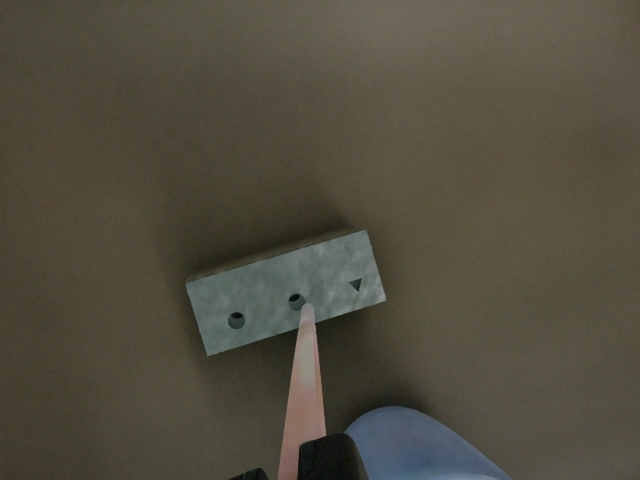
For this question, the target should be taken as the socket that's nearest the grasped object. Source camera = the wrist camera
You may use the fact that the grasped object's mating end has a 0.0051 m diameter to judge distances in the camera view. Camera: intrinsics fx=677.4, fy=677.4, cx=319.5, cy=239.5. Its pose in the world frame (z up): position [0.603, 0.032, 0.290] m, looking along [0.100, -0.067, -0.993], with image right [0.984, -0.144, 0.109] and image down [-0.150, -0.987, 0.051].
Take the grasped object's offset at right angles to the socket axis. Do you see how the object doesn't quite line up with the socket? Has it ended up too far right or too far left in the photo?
It's ended up too far right.

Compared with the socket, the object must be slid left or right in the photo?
Left

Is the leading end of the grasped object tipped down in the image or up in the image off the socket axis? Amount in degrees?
1° down

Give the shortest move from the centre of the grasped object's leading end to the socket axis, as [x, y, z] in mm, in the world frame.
[-3.5, 2.1, 0.0]

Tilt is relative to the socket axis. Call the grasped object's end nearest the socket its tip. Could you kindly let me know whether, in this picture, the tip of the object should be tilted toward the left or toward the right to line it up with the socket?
The tip should be tilted toward the left.

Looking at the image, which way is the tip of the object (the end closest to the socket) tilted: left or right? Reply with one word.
right

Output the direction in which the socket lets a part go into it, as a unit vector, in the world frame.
[0.00, 0.00, -1.00]

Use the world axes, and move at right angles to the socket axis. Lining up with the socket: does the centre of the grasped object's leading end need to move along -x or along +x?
-x

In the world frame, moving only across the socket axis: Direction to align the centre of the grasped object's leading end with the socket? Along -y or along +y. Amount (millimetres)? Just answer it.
2.1 mm +y

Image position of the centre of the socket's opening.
(296, 302)

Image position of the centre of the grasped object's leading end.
(307, 308)

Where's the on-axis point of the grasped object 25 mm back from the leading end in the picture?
(307, 318)

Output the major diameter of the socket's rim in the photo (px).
17

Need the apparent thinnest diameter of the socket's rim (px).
17

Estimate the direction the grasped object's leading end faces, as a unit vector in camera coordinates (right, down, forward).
[-0.02, -0.04, 1.00]

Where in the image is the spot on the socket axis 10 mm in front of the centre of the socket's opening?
(298, 305)

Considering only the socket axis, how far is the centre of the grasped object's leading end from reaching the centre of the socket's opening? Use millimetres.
Hard to tell when looking along the axis: about 0 to 13 mm. A look from the side would help.

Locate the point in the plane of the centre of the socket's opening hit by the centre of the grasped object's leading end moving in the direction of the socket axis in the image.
(306, 306)

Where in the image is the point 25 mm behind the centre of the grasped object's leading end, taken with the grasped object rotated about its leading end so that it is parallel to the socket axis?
(313, 319)

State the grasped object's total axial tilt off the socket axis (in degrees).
5
